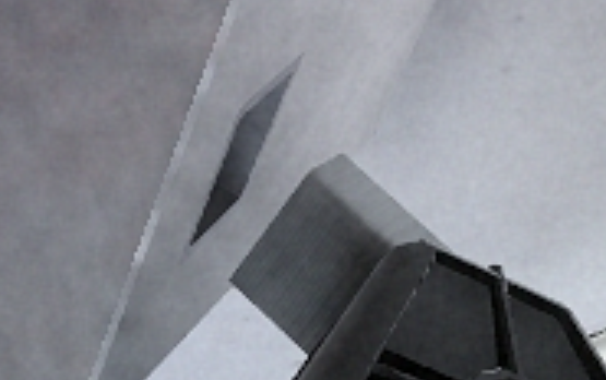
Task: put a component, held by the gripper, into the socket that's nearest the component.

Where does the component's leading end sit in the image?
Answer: (284, 217)
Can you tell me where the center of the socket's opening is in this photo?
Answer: (240, 160)
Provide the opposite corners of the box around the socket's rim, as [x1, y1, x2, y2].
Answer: [187, 70, 293, 250]
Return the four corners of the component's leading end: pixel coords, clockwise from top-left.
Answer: (309, 170), (342, 152), (261, 260), (225, 283)
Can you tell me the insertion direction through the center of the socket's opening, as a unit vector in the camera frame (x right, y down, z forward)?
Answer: [-0.85, -0.51, 0.15]
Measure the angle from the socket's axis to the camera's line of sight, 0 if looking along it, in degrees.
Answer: 77°
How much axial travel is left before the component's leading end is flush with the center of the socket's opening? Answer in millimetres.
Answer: 6 mm
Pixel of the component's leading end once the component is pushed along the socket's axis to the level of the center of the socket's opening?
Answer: (226, 180)
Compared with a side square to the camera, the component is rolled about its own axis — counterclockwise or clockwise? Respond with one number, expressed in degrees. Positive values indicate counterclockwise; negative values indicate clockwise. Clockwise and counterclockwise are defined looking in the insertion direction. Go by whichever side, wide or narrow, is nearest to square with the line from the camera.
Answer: 30
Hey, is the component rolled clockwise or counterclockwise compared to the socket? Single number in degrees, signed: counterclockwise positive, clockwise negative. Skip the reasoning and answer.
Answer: -15
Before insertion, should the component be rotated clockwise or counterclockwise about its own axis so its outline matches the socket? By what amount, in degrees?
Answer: counterclockwise, 15°
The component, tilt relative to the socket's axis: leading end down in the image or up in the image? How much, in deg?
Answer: up, 10°
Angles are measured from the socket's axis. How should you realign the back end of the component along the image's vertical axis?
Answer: Tilt it up
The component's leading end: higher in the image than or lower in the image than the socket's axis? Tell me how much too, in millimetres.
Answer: lower, 2 mm
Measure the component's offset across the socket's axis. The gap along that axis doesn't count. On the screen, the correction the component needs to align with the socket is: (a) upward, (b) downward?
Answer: (a) upward
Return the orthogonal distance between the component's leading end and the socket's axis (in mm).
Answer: 2 mm
